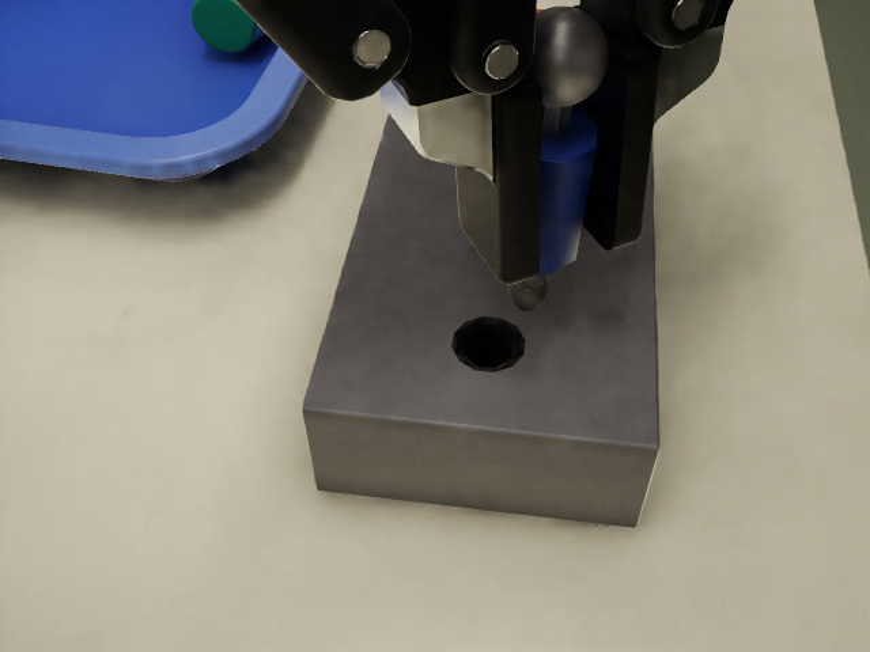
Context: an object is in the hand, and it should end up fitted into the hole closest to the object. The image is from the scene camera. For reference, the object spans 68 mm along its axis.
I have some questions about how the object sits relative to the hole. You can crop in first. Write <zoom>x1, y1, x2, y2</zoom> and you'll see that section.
<zoom>390, 220, 600, 430</zoom>
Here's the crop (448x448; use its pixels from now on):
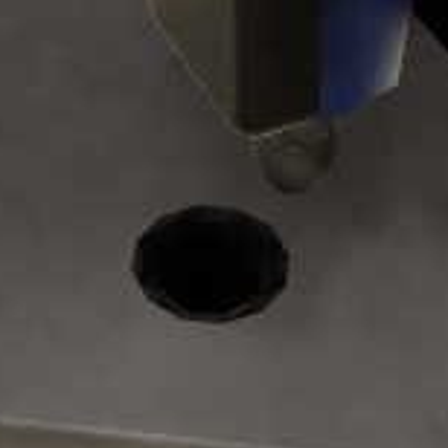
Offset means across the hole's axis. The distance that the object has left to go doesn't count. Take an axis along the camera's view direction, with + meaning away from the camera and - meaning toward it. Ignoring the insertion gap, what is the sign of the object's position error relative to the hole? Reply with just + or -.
+
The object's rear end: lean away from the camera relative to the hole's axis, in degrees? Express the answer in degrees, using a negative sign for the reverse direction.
-4
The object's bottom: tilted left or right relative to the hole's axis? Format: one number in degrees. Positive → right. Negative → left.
-1
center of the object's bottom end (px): (291, 175)
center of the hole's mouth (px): (210, 263)
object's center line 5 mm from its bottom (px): (295, 142)
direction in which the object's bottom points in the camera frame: [-0.01, 0.61, 0.79]
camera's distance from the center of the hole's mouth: 19.5 cm
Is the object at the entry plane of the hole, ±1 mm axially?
no
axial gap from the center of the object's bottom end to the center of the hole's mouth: 7.6 mm
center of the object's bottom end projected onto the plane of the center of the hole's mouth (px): (286, 228)
